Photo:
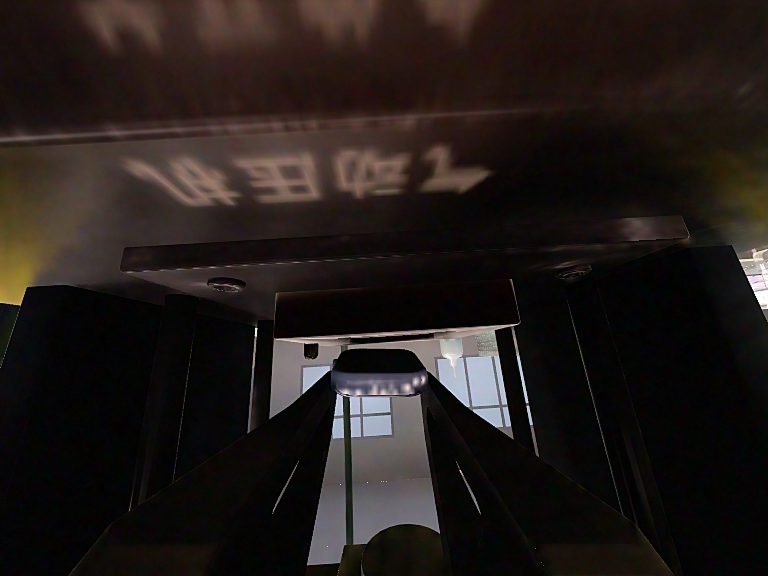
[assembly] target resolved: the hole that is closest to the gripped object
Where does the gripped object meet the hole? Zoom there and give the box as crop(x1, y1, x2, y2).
crop(190, 220, 500, 530)
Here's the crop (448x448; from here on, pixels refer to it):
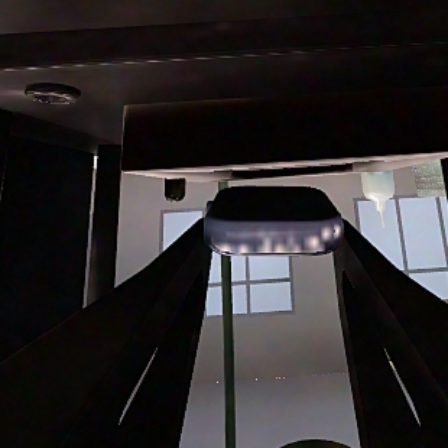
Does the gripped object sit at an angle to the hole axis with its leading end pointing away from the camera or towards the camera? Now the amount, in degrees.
Towards, 13 degrees
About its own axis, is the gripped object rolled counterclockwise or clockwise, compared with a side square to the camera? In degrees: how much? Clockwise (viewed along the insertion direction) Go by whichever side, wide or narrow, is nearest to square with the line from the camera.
Clockwise, 2 degrees
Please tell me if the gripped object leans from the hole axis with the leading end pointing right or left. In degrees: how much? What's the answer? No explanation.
Right, 4 degrees
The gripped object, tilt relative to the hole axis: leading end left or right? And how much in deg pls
Right, 4 degrees
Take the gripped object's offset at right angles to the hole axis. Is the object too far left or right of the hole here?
left
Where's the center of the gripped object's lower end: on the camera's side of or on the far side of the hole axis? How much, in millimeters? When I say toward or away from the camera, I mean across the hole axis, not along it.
Can't tell exactly from this view: somewhere between 14.0 mm to the camera's side and 15.0 mm to the far side. A closer look or another angle would help.
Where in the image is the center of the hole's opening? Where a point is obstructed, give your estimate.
(294, 171)
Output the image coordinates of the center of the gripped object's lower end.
(272, 199)
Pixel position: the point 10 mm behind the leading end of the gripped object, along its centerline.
(272, 231)
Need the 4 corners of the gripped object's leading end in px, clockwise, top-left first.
(220, 184), (321, 185), (349, 221), (199, 221)
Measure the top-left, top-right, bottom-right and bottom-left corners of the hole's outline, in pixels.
(202, 171), (392, 159), (353, 172), (231, 179)
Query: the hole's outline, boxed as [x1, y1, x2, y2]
[202, 159, 392, 179]
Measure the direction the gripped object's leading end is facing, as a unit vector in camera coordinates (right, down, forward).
[0.02, -1.00, 0.03]
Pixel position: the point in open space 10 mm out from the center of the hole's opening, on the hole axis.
(297, 204)
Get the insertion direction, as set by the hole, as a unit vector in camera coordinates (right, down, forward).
[-0.06, -0.96, 0.26]
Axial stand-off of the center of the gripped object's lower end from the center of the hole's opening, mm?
8.2 mm
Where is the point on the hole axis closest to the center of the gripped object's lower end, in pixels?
(296, 198)
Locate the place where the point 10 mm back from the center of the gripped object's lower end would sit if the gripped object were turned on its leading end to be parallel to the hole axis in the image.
(274, 233)
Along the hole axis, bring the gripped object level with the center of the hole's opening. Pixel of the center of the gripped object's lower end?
(271, 173)
